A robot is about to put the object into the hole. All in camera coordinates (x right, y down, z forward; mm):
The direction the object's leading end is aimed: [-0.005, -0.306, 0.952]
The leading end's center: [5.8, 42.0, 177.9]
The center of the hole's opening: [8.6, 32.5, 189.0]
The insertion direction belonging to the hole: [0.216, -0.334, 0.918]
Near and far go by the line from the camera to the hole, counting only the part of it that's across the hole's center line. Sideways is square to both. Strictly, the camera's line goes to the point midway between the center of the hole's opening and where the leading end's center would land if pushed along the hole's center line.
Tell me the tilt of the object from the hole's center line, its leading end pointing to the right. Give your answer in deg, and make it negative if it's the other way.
-11.7

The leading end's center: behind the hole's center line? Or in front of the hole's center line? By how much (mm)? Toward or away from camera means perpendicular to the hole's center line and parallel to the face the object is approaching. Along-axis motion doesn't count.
behind, 5 mm

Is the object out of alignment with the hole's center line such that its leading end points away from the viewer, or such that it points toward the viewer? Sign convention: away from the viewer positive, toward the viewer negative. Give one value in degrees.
5.7

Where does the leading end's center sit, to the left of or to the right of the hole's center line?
right
